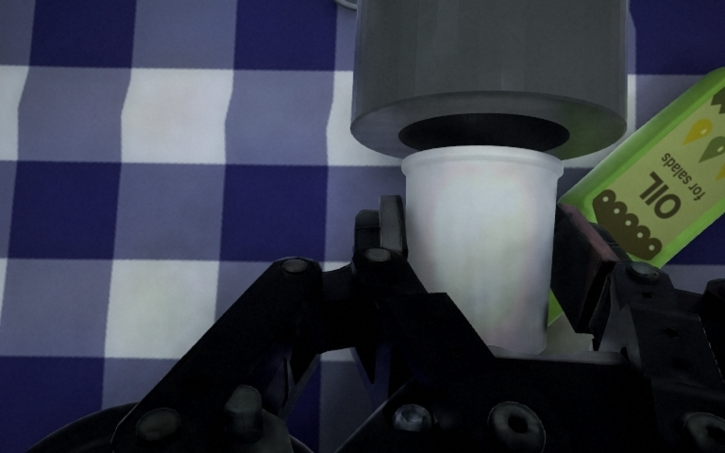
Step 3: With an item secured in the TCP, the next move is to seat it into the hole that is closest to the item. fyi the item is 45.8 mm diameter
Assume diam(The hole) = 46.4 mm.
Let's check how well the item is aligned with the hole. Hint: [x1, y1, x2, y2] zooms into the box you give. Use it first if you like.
[280, 60, 610, 390]
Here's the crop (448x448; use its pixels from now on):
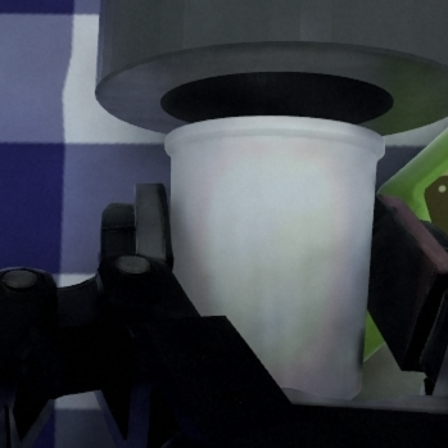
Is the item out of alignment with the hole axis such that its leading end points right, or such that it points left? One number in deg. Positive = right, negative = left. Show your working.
Leading end at (271, 142)
30 mm back along its center line: (266, 282)
If it were straight, that would be at (267, 282)
The difference has a component of 0.9 px left
At about 4.85 px/mm, that's 0.9 / 4.85 = 0.2 mm
Its back end leans asin(0.2 / 30) = 0° that way
Final answer: 0
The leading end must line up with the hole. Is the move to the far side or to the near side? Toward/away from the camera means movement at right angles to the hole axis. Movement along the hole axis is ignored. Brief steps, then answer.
Leading end at (271, 142), hole at (273, 106)
Gap along the axis ≈ 5.8 mm
Pushed straight in, it lands at (272, 116)
Its miss has a component of 9.7 px to the far side
Scale that way ≈ 1.23 px/mm
Offset = 9.7 / 1.23 = 7.9 mm
Final answer: Near side
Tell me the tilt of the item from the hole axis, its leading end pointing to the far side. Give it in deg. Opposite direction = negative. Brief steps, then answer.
If it were straight, the item would be seen about 77° from end-on
It's seen about 77° from end-on
Its back end leans 77 - 77 = 0°
Final answer: 0
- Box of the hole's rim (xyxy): [160, 71, 393, 132]
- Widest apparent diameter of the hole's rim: 234 px
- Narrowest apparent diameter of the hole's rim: 61 px
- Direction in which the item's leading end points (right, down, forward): [0.06, -0.99, 0.11]
